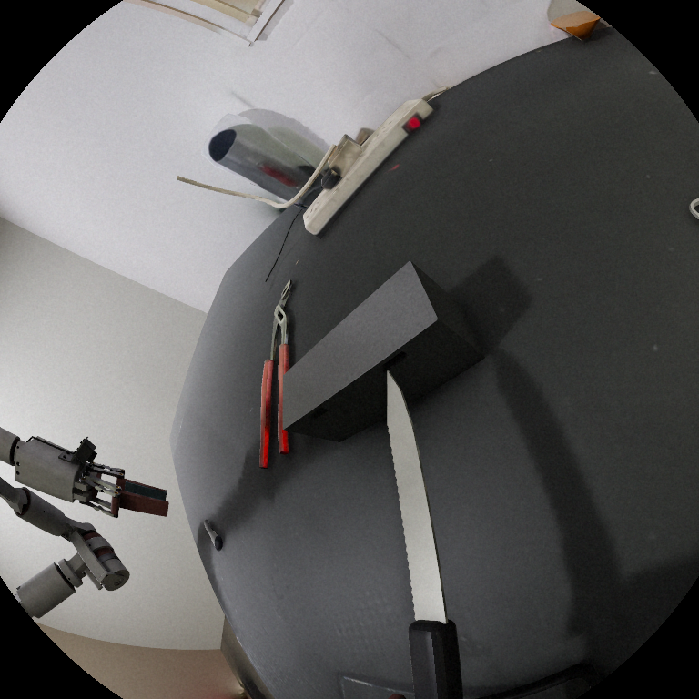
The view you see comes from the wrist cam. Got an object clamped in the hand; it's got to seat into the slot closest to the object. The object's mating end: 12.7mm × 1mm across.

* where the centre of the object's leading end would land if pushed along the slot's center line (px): [385, 360]
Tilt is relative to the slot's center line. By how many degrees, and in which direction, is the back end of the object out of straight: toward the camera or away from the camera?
3.8°, toward the camera
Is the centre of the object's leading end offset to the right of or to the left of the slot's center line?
left
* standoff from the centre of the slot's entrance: 6 mm
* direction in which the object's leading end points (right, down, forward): [-0.08, -0.74, 0.67]
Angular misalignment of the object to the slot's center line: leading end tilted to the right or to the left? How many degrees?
1.5 degrees right
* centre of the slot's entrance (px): [392, 362]
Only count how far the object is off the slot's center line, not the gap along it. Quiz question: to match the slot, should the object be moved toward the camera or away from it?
Away from it
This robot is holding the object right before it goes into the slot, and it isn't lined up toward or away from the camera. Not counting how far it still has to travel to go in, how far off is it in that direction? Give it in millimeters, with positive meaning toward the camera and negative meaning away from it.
+4 mm
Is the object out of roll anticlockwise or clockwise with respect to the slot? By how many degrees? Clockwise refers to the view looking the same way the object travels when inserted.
14.9 degrees anticlockwise
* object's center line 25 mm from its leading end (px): [397, 417]
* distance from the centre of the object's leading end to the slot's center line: 5 mm
